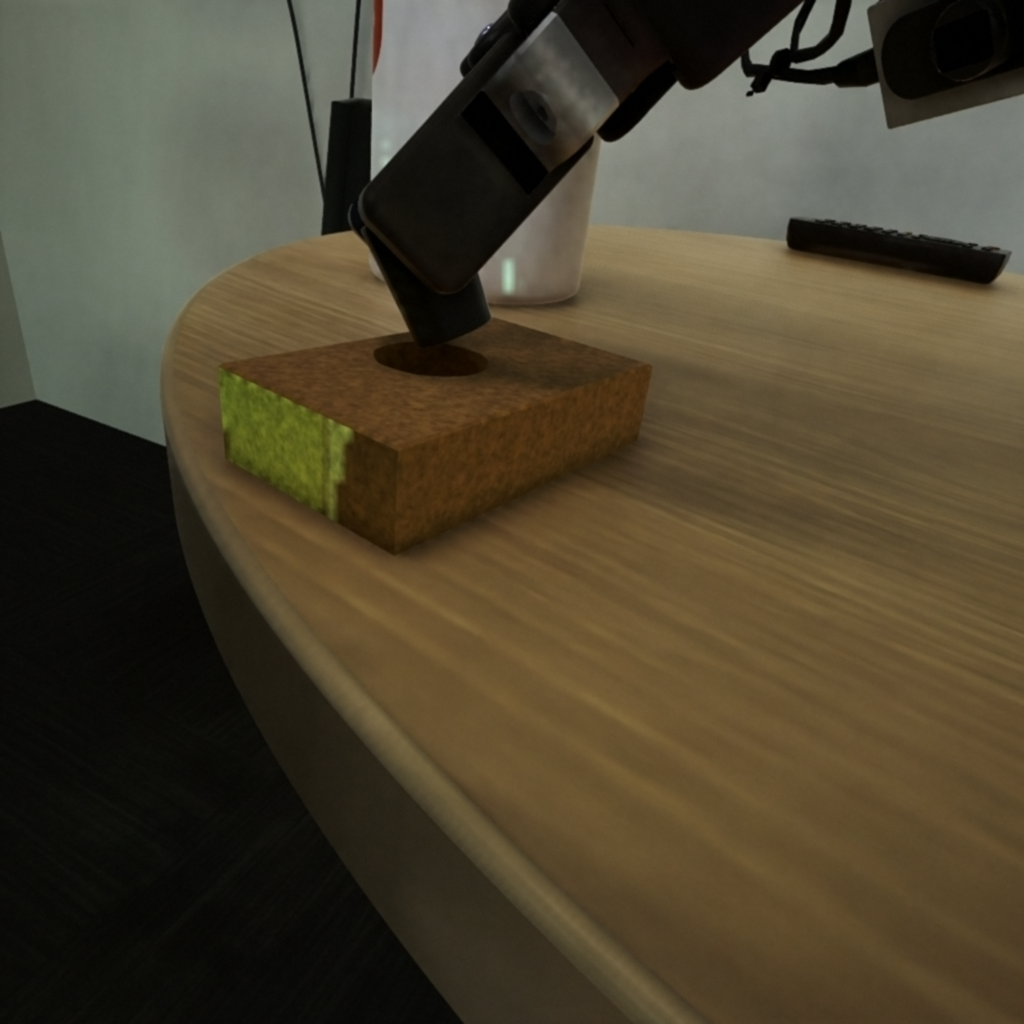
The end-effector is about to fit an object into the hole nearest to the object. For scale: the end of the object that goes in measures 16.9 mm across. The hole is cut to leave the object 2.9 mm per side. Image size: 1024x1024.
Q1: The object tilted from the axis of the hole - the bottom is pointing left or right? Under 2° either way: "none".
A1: Right
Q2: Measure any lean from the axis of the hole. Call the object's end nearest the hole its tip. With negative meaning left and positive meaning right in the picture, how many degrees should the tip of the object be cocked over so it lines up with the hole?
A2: -26.2°
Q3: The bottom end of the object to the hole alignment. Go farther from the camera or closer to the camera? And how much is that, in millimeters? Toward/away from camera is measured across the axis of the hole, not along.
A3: 0.2 mm closer
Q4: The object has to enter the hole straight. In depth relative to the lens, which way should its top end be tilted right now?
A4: Toward the lens
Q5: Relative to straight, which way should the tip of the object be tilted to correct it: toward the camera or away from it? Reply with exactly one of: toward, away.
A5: away
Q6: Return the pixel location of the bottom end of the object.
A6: [454, 333]
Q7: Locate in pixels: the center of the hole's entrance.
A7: [432, 358]
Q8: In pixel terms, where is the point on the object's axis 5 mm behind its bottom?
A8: [444, 308]
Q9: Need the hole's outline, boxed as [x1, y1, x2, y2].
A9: [373, 342, 490, 376]
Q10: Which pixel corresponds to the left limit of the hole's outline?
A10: [372, 352]
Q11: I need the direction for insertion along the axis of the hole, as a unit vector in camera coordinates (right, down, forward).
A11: [-0.11, 0.88, 0.47]
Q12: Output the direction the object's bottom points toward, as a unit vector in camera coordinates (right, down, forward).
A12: [0.35, 0.85, 0.39]
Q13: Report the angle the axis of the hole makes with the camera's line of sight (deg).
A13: 73.7
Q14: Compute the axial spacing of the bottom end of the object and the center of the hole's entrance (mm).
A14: 5.3
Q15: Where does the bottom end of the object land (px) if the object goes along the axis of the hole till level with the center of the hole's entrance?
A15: [452, 359]
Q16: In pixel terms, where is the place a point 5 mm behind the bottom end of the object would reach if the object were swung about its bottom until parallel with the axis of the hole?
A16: [456, 306]
